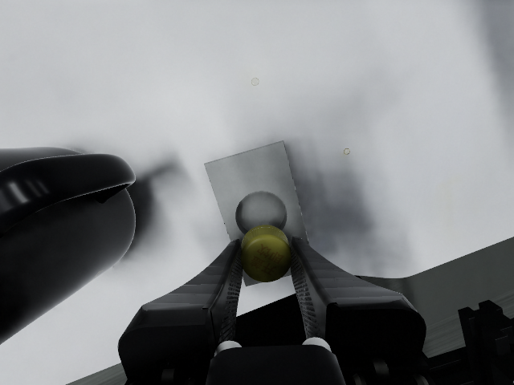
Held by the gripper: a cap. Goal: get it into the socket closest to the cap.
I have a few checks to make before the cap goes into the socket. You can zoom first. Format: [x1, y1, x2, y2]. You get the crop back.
[180, 140, 360, 320]
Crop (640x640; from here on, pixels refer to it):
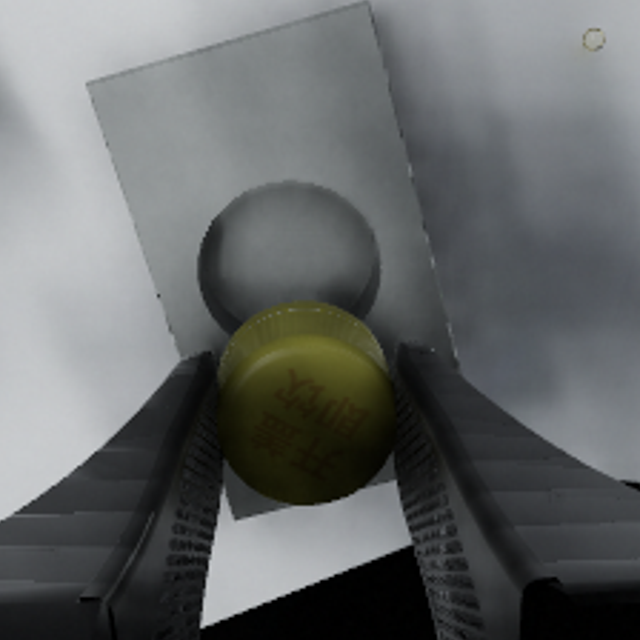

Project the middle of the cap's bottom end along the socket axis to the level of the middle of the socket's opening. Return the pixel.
[301, 366]

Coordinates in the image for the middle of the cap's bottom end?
[302, 379]

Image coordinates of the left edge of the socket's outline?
[197, 278]

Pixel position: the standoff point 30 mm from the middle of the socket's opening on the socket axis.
[294, 340]

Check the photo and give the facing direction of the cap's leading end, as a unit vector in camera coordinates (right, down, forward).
[-0.01, -0.18, 0.98]

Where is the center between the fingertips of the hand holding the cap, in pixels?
[304, 393]

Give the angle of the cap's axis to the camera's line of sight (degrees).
26 degrees

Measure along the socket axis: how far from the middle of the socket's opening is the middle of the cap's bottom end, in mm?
5.2 mm

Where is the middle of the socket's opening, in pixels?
[289, 271]

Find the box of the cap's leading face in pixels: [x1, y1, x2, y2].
[218, 299, 386, 456]

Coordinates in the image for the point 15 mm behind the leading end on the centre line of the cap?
[307, 421]

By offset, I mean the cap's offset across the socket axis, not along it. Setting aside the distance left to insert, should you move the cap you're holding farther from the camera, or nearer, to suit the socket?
Nearer

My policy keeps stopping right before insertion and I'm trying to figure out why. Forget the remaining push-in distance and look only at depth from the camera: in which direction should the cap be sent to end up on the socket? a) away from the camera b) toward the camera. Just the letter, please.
b

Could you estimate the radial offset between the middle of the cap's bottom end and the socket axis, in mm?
19.5 mm
